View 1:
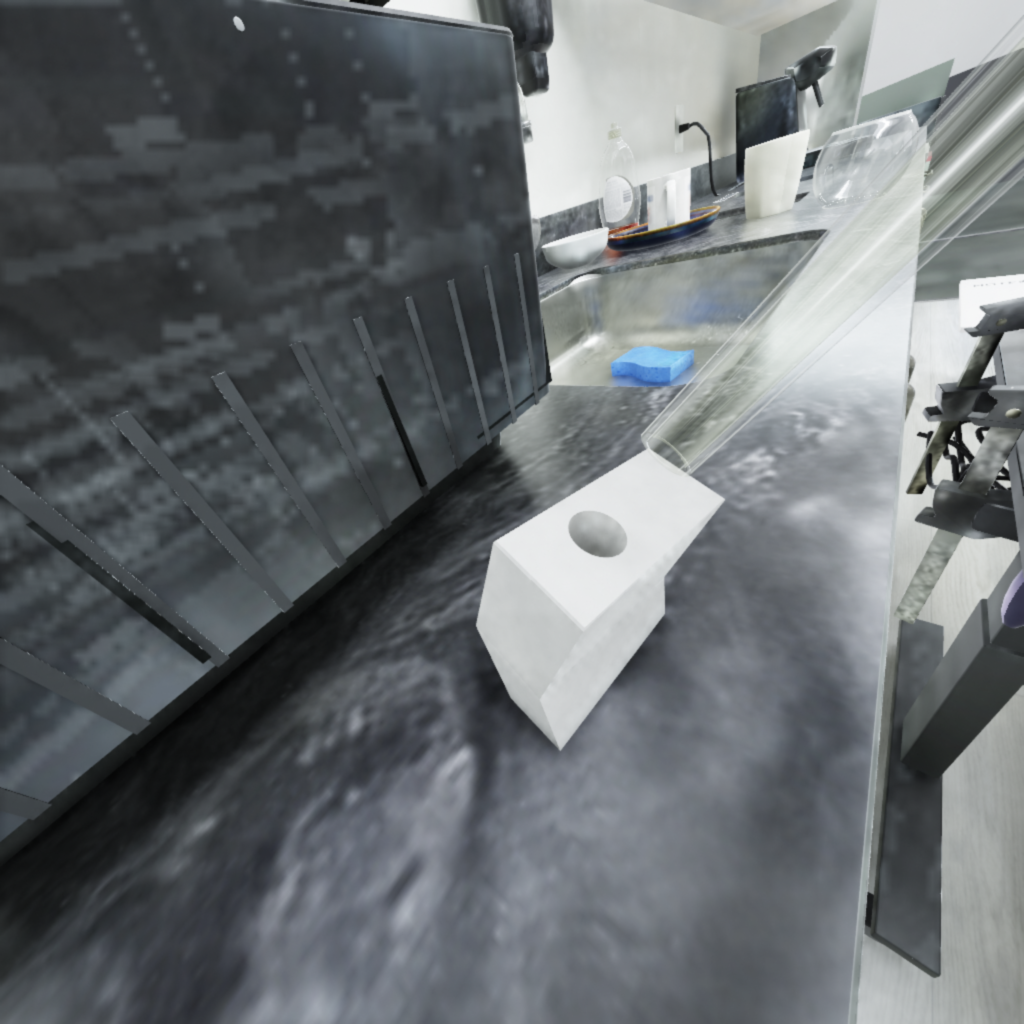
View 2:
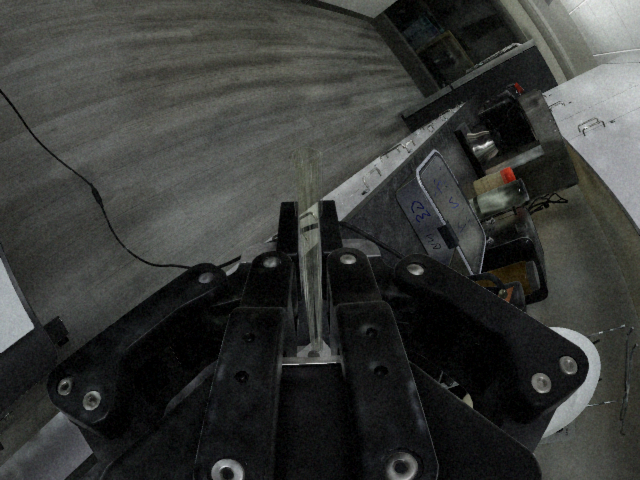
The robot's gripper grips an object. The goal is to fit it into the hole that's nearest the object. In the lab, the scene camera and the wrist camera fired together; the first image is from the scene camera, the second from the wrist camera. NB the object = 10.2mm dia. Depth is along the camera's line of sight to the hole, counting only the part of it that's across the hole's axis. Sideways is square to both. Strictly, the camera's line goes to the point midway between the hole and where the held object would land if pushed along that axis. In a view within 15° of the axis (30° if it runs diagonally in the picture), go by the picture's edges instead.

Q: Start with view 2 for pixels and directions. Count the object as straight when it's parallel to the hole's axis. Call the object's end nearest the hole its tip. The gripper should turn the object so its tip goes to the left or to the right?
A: So the tip goes to the left.
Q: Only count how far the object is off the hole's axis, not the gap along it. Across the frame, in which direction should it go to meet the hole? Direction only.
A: right
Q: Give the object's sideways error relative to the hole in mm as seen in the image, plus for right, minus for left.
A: -4 mm
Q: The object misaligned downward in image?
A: No
